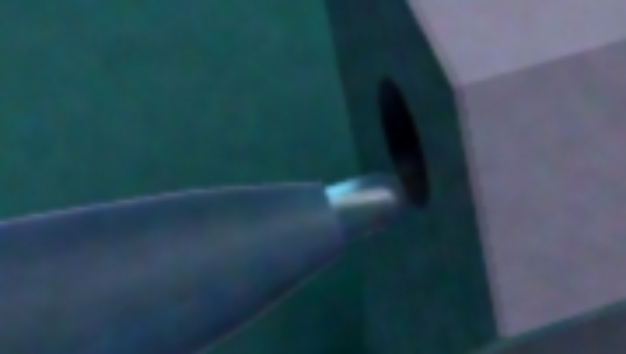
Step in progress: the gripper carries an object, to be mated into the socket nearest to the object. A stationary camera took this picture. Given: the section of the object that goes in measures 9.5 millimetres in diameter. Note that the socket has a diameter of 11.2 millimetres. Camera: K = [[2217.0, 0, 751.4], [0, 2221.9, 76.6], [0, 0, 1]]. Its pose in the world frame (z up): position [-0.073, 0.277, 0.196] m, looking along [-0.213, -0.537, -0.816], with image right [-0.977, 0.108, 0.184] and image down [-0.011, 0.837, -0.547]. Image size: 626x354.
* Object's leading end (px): [403, 190]
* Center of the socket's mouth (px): [403, 143]
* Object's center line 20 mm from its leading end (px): [147, 291]
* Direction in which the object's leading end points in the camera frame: [0.90, -0.36, 0.24]
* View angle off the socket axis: 77°
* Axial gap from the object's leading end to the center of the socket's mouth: 2.6 mm
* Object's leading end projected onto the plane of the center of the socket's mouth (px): [435, 180]
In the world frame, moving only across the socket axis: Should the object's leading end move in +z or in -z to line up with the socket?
-z
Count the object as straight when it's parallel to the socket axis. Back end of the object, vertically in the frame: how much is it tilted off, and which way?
5°, down
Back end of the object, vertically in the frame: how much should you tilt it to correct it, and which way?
5°, up
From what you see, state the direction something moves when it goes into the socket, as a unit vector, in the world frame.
[-0.94, -0.33, 0.00]
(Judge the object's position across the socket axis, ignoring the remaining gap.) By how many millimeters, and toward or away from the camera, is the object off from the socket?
6.8 mm toward the camera.
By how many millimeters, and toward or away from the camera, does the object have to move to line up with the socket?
6.8 mm away from the camera.
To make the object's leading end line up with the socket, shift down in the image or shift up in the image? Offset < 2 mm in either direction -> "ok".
Up
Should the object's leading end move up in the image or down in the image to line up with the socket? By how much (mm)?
3.5 mm up
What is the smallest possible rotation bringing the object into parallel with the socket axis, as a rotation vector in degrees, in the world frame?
[3, -9, 0]
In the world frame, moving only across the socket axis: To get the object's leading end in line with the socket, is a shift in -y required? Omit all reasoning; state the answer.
Yes
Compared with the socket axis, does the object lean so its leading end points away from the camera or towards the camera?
Towards
